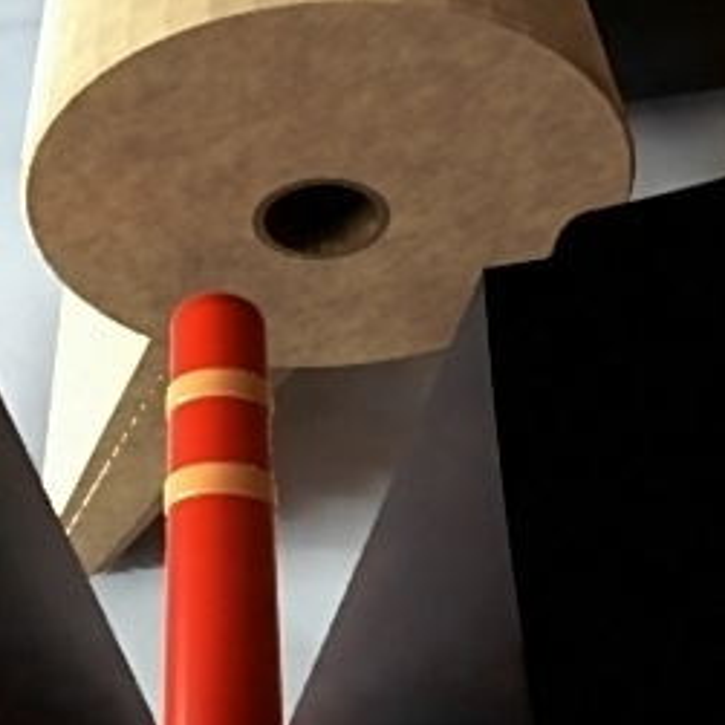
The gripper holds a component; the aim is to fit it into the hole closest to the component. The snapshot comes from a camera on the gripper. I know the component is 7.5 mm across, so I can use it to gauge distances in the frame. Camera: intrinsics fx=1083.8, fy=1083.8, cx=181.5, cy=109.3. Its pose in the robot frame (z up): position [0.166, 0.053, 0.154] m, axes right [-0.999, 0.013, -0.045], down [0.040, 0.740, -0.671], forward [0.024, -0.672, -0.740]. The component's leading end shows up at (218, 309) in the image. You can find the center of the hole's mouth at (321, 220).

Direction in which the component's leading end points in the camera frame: [0.01, -0.75, 0.66]
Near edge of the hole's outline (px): (321, 184)
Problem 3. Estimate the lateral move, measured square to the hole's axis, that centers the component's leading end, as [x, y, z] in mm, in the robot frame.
[-8.0, 0.3, 3.5]
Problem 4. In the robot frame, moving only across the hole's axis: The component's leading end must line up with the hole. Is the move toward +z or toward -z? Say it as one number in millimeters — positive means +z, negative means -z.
+3
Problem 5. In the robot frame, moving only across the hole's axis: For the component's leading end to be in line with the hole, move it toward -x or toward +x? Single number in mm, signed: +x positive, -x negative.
-8
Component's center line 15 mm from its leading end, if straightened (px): (219, 502)
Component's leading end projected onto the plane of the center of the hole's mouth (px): (218, 247)
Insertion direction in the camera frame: [0.02, -0.74, 0.67]
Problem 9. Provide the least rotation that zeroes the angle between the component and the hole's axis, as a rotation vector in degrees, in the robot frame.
[1, 0, 0]
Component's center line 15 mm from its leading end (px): (220, 504)
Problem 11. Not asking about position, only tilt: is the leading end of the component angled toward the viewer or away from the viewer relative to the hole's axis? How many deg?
1° toward
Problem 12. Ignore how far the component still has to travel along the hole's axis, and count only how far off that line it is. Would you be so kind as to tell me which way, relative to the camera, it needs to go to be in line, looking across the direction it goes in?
Toward the camera
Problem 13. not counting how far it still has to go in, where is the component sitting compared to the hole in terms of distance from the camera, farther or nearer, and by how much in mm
farther, 3 mm
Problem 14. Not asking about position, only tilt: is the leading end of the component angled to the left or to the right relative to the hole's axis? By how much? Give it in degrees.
0°
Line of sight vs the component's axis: 59°
